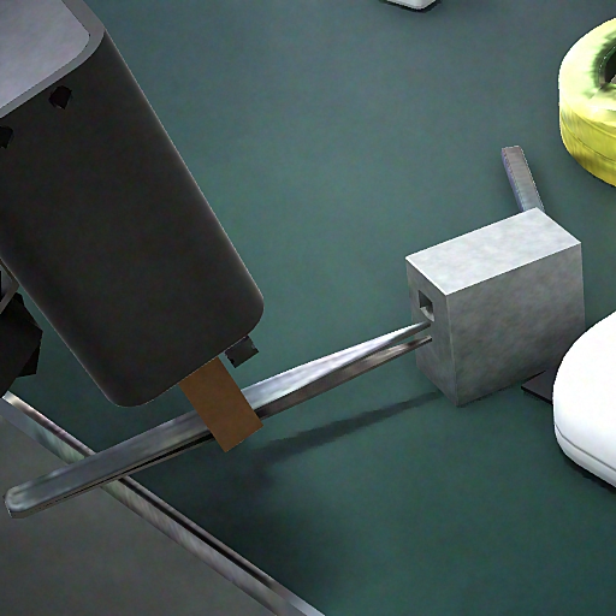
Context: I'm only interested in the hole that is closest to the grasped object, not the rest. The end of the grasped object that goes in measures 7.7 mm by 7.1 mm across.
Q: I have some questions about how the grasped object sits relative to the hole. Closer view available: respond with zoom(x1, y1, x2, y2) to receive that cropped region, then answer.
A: zoom(320, 230, 490, 400)
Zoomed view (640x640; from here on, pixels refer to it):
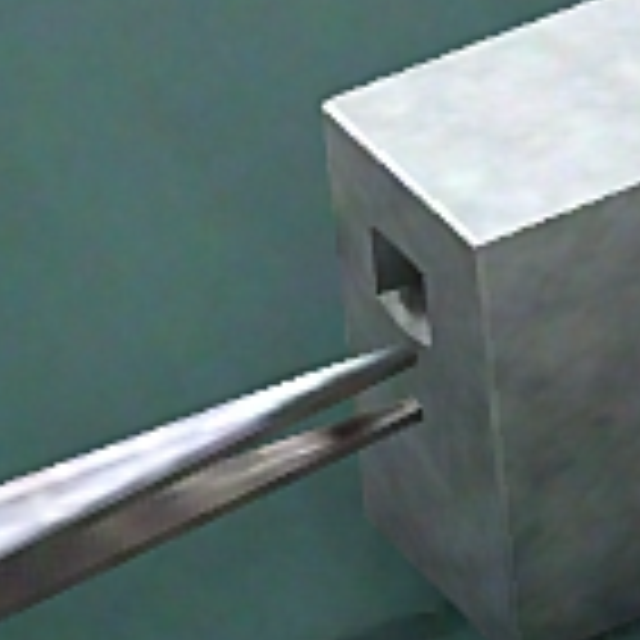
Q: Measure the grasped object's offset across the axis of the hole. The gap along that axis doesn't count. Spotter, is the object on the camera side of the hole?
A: Yes
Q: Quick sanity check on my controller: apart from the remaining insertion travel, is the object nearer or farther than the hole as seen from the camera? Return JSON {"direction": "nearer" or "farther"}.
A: {"direction": "nearer"}
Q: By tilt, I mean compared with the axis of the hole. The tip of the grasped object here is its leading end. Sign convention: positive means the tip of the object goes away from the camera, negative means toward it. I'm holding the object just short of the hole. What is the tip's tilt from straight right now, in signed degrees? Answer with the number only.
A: -6
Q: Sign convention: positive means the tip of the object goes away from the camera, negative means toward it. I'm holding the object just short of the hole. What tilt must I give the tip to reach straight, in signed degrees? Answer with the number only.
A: 6
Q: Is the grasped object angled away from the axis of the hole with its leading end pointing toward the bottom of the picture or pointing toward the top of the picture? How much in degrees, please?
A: 1° up
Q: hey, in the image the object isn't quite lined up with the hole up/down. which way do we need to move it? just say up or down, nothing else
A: up
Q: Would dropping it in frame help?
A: No
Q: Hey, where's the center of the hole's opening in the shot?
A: (400, 288)
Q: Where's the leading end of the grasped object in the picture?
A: (416, 380)
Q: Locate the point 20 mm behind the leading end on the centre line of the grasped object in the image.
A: (183, 477)
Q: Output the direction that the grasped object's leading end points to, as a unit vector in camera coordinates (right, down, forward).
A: [0.90, -0.37, 0.22]
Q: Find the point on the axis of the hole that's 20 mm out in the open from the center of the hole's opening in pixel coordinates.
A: (173, 376)
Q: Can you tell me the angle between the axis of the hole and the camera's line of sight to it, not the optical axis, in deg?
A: 69
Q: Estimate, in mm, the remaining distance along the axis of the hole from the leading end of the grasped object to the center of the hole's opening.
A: 2 mm
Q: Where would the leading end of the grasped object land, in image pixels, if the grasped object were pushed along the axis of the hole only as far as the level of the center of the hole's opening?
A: (442, 369)
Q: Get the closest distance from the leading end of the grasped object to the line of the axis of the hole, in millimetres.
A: 7
